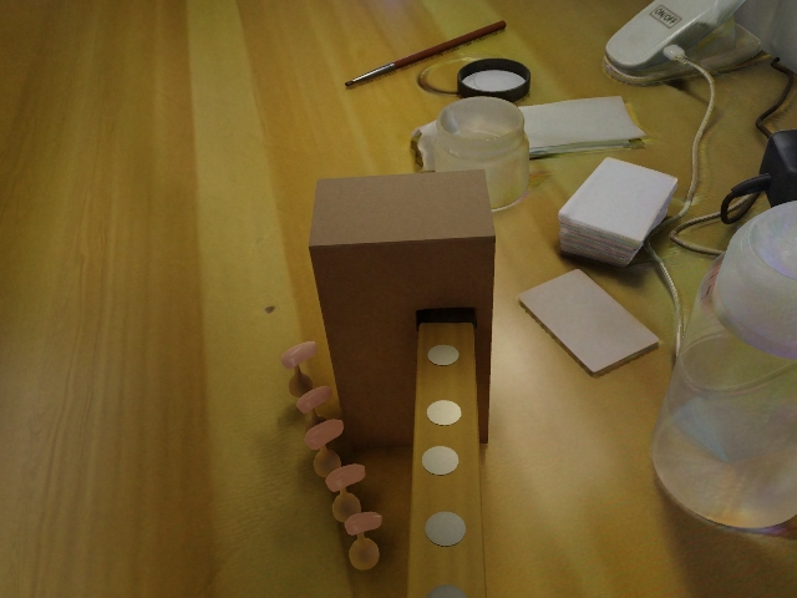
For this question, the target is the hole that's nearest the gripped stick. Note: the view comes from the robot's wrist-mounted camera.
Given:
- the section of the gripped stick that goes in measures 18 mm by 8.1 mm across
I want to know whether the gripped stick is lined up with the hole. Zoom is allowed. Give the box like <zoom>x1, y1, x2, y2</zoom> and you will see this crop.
<zoom>290, 210, 570, 490</zoom>
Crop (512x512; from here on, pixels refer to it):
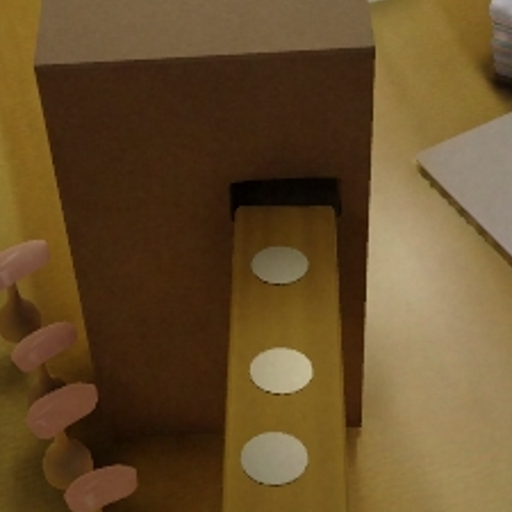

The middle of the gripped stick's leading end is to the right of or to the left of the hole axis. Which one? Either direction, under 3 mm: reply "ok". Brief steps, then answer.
Leading end at (285, 221), hole at (285, 199)
Gap along the axis ≈ 5.9 mm
Pushed straight in, it lands at (283, 198)
Its miss has a component of 2.2 px to the left
Scale that way ≈ 5.37 px/mm
Offset = 2.2 / 5.37 = 0.4 mm
Answer: ok

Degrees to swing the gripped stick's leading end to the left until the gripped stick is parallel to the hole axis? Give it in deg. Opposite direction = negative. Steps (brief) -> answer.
Leading end at (285, 221)
50 mm back along its center line: (284, 428)
If it were straight, that would be at (302, 456)
The difference has a component of 15.7 px to the left
At about 6.5 px/mm, that's 15.7 / 6.5 = 2.4 mm
Its back end leans asin(2.4 / 50) = 3° that way, so its leading end points to the right
Answer: 3

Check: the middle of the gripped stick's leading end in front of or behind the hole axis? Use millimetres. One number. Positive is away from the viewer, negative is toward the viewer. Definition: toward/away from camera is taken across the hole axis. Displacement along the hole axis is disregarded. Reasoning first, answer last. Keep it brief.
Leading end at (285, 221), hole at (285, 199)
Gap along the axis ≈ 5.9 mm
Pushed straight in, it lands at (283, 198)
Its miss has a component of 1.7 px toward the viewer
Scale that way ≈ 3.75 px/mm
Offset = 1.7 / 3.75 = 0.5 mm
Answer: -0.5

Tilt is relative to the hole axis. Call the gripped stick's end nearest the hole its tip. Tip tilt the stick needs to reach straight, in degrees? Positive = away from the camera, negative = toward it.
-8°

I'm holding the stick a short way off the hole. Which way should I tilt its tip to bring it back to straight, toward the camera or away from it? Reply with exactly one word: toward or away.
toward
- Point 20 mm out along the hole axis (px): (291, 281)
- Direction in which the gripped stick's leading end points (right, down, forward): [0.05, -0.59, 0.80]
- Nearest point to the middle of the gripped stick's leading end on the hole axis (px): (287, 222)
